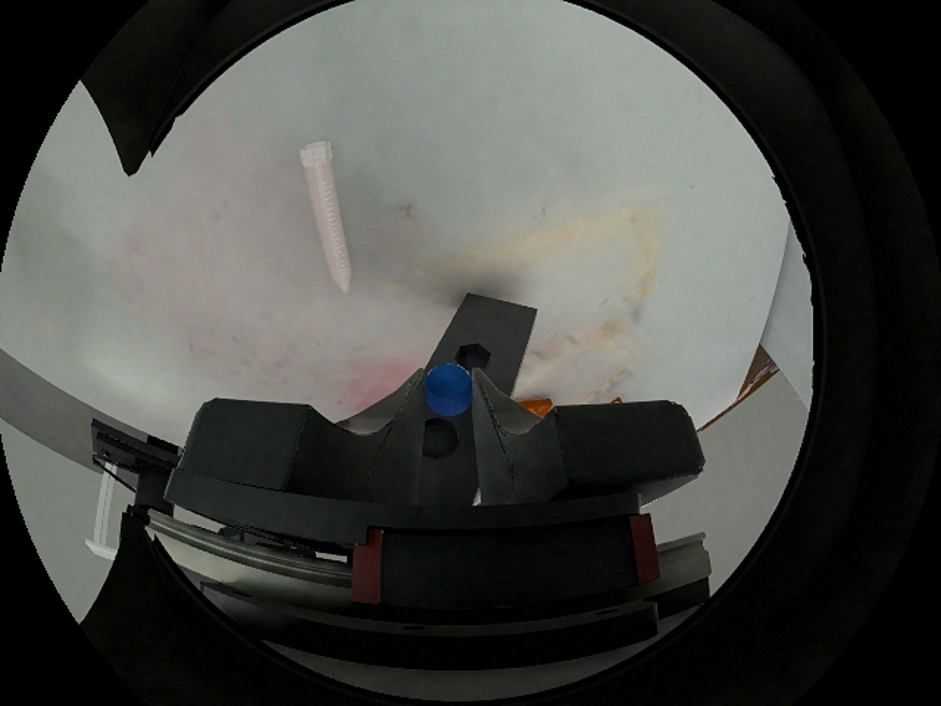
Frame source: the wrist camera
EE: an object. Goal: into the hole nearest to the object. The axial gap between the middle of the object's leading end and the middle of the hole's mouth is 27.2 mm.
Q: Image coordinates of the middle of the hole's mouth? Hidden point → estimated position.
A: (435, 437)

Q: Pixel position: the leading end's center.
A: (449, 396)

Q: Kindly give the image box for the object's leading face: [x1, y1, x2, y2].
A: [426, 377, 472, 416]

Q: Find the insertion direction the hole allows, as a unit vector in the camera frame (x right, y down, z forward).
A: [-0.01, 0.66, 0.76]

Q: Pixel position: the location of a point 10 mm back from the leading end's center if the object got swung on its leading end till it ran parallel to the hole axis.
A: (448, 383)

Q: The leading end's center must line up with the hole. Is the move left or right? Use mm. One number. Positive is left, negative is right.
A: 9.2

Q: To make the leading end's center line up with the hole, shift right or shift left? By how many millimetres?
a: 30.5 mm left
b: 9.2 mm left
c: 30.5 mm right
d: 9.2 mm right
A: b

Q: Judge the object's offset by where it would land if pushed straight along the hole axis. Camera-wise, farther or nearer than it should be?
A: Farther

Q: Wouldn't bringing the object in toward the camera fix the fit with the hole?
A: Yes

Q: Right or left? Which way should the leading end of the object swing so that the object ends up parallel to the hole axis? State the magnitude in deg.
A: right, 0.2°

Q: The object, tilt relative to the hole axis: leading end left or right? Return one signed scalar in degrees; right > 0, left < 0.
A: -0.2
